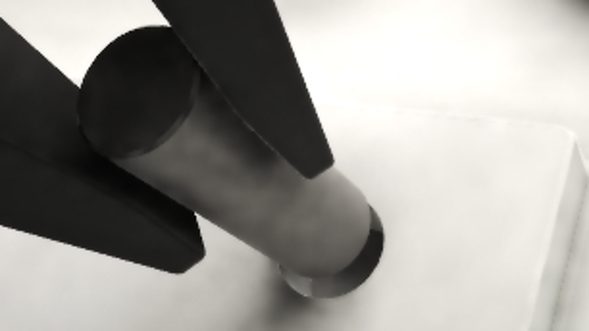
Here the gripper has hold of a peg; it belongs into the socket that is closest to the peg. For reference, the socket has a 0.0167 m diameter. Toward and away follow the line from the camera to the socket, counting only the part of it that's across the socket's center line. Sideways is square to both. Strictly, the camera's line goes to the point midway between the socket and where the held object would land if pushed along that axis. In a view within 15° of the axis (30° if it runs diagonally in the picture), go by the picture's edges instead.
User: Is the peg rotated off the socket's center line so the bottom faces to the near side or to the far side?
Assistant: Far side
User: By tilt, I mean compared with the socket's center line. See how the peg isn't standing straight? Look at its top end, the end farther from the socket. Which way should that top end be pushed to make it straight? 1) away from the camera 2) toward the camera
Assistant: 1
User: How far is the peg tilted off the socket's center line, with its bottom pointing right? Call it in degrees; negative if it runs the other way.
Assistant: 5.9
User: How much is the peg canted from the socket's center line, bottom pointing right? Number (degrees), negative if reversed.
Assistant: 5.9
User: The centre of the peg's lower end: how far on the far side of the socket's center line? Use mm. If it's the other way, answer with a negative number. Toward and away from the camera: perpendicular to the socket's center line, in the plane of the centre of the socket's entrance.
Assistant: 1.5
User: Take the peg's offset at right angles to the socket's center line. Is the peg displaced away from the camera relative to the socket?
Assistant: Yes
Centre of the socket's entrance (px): (329, 245)
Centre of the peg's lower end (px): (321, 227)
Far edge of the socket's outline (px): (298, 210)
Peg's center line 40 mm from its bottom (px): (179, 121)
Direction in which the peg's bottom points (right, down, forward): [0.41, 0.31, 0.86]
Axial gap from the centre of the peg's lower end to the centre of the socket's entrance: 2.9 mm
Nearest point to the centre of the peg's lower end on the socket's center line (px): (322, 237)
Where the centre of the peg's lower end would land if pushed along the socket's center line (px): (328, 234)
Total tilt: 6.1°
